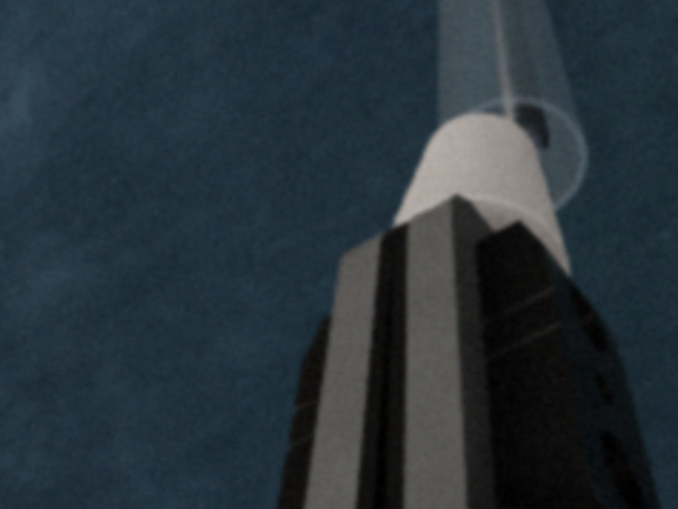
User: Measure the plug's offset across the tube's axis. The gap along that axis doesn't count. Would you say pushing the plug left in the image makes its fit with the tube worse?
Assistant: Yes

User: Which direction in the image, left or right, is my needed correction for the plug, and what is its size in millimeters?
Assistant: Right, 4.3 mm

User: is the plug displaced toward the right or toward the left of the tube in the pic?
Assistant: toward the left

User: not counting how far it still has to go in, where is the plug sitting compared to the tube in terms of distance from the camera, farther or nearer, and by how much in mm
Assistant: nearer, 3.6 mm

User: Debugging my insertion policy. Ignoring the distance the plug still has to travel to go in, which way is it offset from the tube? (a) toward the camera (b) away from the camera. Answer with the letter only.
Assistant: a

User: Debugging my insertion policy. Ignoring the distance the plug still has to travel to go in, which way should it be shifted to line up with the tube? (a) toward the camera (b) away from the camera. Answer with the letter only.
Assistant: b

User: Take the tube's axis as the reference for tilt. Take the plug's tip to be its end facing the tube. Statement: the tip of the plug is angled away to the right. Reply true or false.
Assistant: true
